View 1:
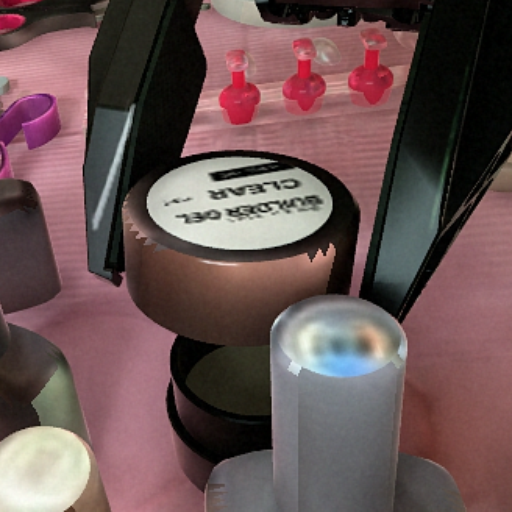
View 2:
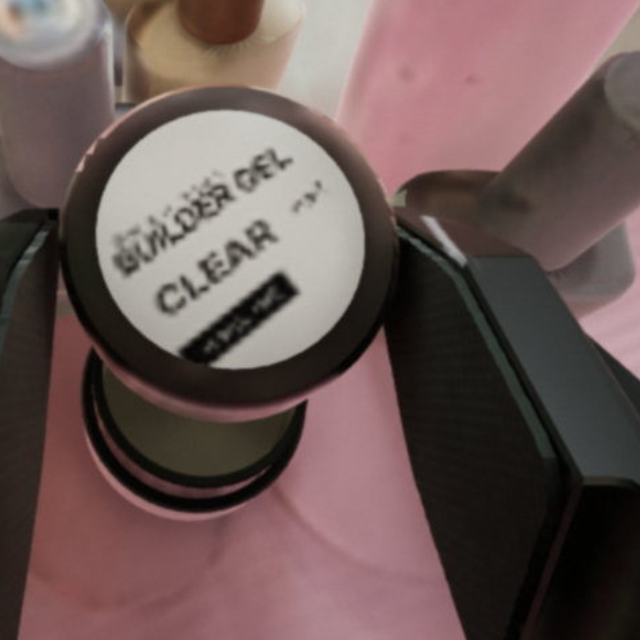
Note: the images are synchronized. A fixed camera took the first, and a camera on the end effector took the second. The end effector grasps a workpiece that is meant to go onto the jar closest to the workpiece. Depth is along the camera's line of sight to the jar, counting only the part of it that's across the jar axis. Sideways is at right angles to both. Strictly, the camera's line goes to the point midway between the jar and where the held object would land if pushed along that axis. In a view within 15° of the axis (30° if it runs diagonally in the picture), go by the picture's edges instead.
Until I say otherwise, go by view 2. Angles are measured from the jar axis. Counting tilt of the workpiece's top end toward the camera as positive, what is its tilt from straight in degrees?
7°

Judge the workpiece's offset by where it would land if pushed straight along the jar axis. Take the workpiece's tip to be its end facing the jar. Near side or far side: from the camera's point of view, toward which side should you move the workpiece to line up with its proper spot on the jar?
Near side

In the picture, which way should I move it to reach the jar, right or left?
right
